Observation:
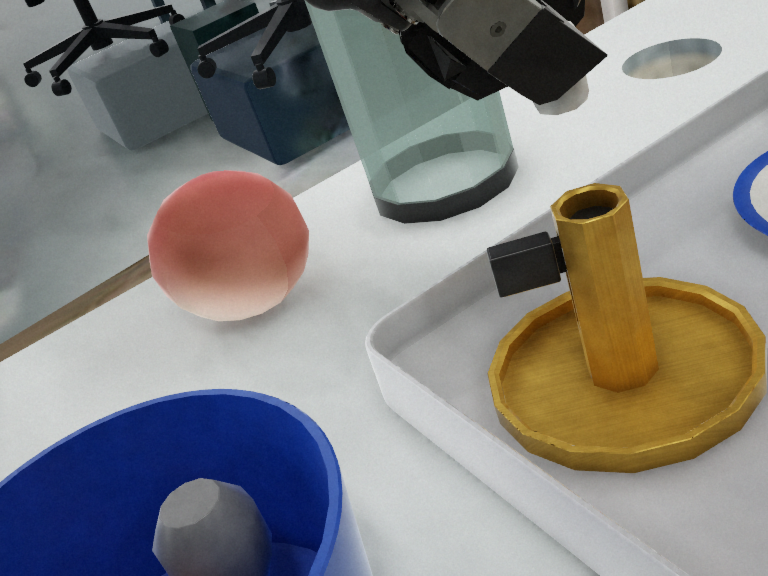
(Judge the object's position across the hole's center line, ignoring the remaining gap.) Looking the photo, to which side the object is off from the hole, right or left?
Left
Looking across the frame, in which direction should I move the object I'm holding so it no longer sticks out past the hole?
To the right.
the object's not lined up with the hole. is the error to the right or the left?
to the left
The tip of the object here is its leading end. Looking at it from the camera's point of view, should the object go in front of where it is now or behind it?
front
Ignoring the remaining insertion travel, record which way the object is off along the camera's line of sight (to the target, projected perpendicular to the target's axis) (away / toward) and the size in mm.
Away, 1.2 mm
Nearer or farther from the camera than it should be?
farther
